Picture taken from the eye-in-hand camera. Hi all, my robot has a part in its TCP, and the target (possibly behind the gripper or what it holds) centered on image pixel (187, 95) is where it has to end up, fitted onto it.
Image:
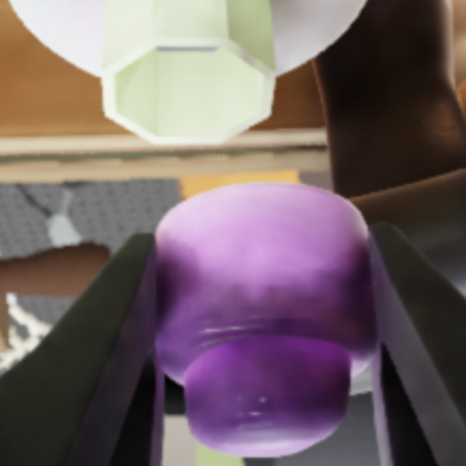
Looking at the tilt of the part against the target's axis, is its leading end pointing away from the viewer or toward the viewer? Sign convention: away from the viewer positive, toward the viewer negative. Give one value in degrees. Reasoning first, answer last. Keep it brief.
If it were straight, the part would be seen about 60° from end-on
It's seen about 61° from end-on
Its tail end leans 61 - 60 = 1° away from the viewer, so its leading end points toward the viewer
So: -1

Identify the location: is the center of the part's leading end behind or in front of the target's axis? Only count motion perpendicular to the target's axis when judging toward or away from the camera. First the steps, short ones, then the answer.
Leading end at (260, 234), target at (187, 95)
Gap along the axis ≈ 10.5 mm
Pushed straight on, it lands at (256, 167)
Its miss has a component of 74.1 px away from the viewer
Scale that way ≈ 4.58 px/mm
Offset = 74.1 / 4.58 = 16.2 mm
So: Behind

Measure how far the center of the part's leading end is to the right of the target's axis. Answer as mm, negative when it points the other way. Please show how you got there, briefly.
Leading end at (260, 234), target at (187, 95)
Gap along the axis ≈ 10.5 mm
Pushed straight on, it lands at (256, 167)
Its miss has a component of 66.5 px to the right
Scale that way ≈ 7.79 px/mm
Offset = 66.5 / 7.79 = 8.5 mm
So: +8.5
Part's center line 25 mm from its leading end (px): (270, 418)
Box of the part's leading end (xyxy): [154, 177, 366, 281]
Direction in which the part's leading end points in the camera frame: [-0.04, -0.76, 0.65]
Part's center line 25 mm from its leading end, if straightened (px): (271, 417)
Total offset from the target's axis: 18.3 mm
